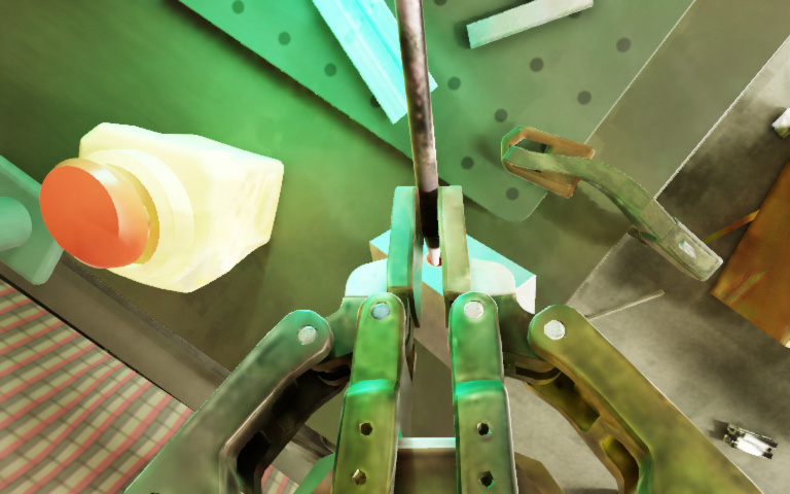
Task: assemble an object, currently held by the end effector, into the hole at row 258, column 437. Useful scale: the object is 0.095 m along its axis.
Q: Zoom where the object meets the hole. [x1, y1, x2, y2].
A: [350, 200, 510, 360]
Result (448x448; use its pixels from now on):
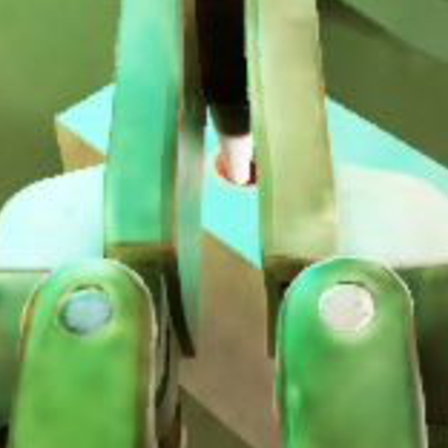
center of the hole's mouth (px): (244, 165)
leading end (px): (238, 178)
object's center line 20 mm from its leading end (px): (224, 44)
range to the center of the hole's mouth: 18.8 cm
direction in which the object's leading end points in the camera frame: [0.13, 0.77, 0.62]
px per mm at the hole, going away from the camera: 5.1
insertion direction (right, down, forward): [0.14, 0.76, 0.63]
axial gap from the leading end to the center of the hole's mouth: 7 mm
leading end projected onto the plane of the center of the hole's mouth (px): (243, 218)

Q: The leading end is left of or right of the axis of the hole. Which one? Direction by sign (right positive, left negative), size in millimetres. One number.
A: -1

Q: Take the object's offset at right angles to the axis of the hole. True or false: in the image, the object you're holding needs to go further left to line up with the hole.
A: False

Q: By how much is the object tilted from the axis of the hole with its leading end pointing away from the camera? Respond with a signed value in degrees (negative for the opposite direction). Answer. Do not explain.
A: -1

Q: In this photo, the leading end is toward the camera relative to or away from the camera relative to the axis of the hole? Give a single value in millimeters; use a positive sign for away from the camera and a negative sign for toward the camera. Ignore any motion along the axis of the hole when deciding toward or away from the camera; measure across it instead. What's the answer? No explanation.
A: -10
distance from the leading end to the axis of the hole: 10 mm
